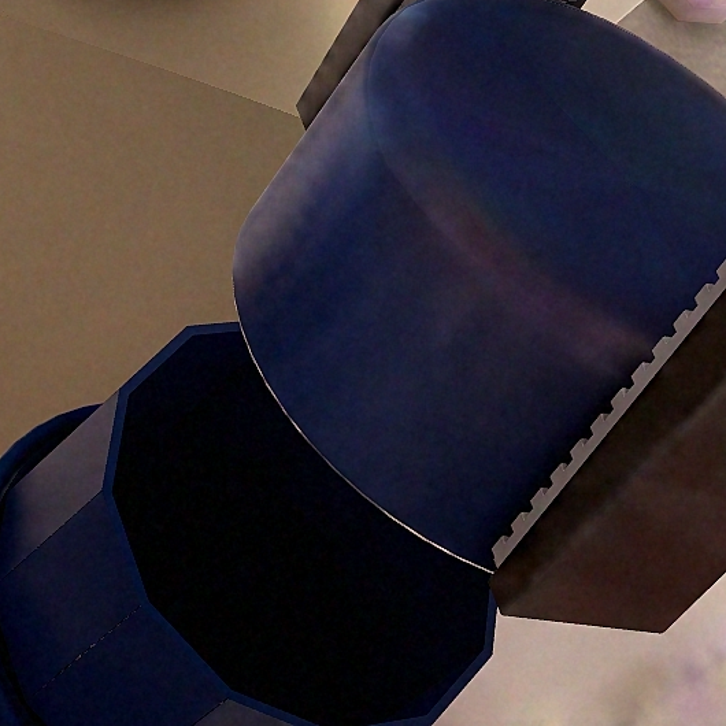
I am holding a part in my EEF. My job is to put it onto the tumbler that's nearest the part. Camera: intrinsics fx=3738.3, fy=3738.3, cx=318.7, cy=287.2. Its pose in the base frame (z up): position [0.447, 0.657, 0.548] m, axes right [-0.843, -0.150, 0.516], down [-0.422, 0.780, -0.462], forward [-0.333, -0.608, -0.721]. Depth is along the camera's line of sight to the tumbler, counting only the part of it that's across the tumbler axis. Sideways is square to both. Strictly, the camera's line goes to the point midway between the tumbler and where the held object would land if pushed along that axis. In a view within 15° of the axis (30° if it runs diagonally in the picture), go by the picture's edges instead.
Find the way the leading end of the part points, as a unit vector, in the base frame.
[-0.06, 0.26, -0.96]
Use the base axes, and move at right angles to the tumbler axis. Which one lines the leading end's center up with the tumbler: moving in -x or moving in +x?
-x
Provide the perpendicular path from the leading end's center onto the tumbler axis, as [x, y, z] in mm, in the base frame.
[-2.6, -2.4, 0.0]
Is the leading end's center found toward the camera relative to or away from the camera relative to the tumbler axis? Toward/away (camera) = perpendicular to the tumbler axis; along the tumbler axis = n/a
Toward
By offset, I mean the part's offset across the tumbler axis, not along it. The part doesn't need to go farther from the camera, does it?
Yes, it does.
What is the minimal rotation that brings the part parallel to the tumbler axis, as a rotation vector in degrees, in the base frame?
[-15, -3, 0]
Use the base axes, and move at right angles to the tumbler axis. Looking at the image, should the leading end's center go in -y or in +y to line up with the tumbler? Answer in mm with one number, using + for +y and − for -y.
-2.4
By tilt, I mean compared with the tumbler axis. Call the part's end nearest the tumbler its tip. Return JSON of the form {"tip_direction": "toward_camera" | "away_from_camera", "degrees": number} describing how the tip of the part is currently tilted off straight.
{"tip_direction": "toward_camera", "degrees": 11}
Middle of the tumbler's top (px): (308, 523)
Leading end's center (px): (474, 378)
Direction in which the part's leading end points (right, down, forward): [-0.49, 0.67, 0.56]
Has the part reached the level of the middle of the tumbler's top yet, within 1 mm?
No
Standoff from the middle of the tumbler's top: 43.1 mm
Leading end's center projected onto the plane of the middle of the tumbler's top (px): (288, 530)
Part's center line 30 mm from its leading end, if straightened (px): (620, 260)
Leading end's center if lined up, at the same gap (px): (495, 372)
